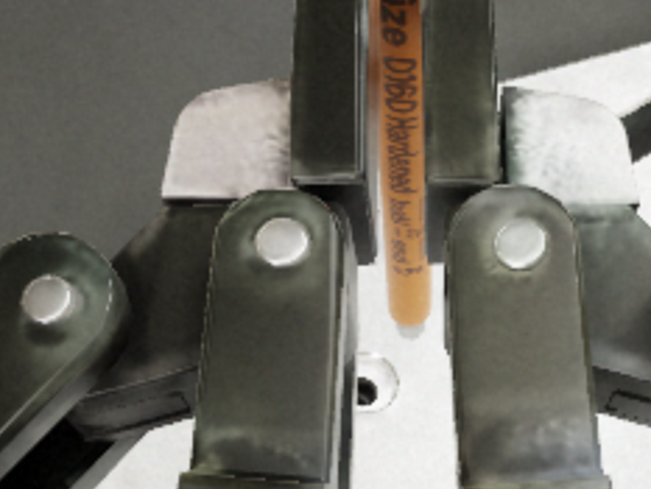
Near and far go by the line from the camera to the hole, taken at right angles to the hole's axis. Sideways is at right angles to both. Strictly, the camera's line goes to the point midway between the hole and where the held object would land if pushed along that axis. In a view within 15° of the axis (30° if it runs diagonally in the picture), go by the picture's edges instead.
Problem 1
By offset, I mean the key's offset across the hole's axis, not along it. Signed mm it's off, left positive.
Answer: -3.2 mm
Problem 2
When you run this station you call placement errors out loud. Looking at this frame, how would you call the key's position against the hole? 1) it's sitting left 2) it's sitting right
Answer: 2
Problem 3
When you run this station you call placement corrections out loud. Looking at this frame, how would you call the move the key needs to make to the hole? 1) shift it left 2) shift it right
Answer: 1
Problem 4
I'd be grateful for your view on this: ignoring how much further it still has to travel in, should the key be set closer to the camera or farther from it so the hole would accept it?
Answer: closer
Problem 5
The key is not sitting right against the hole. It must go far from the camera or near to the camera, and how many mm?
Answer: Near to the camera, by 1.9 mm.
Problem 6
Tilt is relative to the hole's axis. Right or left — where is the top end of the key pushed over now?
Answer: It is pushed over to the left.
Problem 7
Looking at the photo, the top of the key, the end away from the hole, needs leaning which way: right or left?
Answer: right
